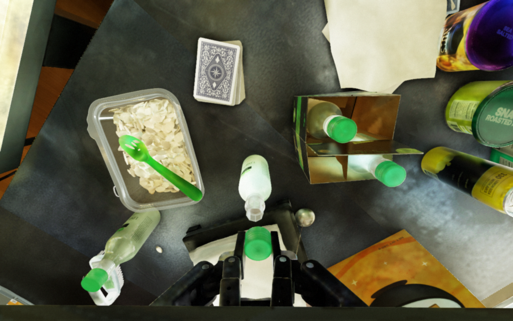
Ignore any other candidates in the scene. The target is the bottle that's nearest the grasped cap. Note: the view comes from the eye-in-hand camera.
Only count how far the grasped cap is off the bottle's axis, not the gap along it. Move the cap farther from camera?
Yes
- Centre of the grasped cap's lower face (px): (258, 236)
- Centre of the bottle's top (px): (254, 214)
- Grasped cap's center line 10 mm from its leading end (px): (258, 244)
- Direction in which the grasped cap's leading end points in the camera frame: [0.01, -0.33, 0.95]
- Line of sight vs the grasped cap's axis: 39 degrees
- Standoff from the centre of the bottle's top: 45.7 mm
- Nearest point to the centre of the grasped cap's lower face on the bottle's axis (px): (254, 241)
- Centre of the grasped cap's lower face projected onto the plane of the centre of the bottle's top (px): (257, 210)
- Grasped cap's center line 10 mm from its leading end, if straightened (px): (258, 244)
